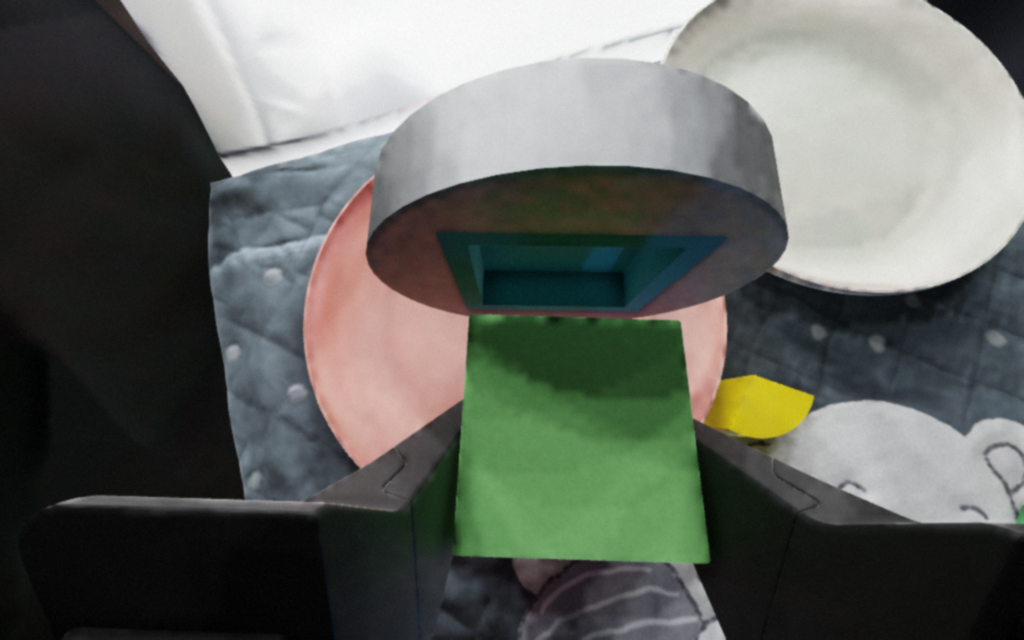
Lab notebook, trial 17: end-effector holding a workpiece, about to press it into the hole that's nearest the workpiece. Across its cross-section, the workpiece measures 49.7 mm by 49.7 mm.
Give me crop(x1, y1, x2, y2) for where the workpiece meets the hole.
crop(300, 160, 760, 620)
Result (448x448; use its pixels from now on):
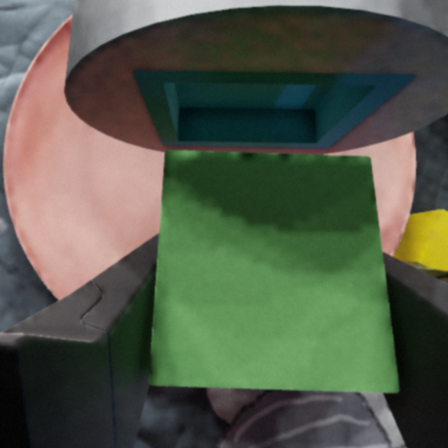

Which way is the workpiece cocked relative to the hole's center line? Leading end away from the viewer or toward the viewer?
Away

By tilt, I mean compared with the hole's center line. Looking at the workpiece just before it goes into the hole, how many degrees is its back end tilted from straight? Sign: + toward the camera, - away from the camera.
+6°

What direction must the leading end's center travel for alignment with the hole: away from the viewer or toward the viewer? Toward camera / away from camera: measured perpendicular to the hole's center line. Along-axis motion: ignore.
Toward

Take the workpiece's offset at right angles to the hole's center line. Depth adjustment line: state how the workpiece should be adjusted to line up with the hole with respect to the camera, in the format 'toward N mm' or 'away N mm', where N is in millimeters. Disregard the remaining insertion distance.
toward 4 mm

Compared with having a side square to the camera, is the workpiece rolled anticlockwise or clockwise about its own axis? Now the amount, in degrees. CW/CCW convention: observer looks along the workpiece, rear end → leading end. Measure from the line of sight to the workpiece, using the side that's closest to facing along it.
8° clockwise

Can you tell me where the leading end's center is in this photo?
(254, 180)

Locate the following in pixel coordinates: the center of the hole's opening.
(256, 119)

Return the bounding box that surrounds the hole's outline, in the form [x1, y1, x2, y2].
[162, 82, 377, 143]

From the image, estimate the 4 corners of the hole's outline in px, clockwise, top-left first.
(162, 82), (377, 85), (316, 143), (177, 141)

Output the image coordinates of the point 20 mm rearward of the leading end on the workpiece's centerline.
(255, 248)

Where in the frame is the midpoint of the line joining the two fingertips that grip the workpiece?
(248, 252)

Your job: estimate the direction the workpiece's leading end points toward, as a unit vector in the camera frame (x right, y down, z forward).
[0.03, -0.94, 0.34]

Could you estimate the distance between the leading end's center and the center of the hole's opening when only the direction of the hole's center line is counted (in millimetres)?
18

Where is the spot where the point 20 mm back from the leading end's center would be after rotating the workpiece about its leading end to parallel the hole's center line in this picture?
(255, 248)

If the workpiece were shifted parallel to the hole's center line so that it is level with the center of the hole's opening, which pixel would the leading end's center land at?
(253, 123)

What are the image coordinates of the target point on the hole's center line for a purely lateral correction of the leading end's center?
(257, 178)
